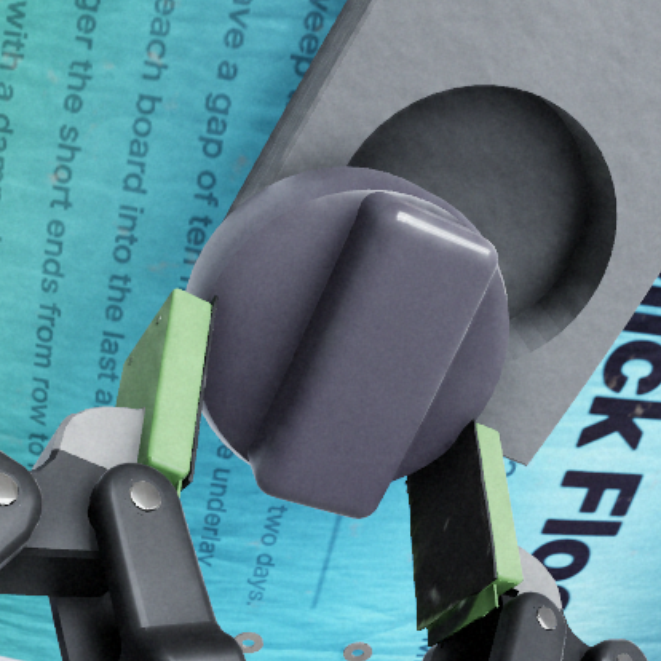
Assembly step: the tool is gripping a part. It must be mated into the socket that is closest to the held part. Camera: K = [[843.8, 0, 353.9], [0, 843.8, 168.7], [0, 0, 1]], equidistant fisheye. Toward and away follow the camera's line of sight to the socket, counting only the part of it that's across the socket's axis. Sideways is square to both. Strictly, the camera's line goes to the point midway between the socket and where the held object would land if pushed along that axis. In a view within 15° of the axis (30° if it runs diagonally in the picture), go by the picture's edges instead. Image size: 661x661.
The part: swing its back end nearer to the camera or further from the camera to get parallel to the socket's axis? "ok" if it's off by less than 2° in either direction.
ok
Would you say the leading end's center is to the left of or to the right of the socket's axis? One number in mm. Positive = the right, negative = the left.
-32.9
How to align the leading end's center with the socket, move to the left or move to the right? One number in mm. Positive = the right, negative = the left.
32.9
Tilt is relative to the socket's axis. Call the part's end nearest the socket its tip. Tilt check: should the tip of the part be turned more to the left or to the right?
right
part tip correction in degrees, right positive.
10
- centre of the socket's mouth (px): [477, 235]
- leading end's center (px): [338, 320]
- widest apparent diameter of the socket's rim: 302 px
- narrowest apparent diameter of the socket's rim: 273 px
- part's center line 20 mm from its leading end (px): [365, 357]
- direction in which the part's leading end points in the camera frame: [-0.26, -0.16, 0.95]
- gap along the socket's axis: 7.4 mm
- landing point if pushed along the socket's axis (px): [334, 305]
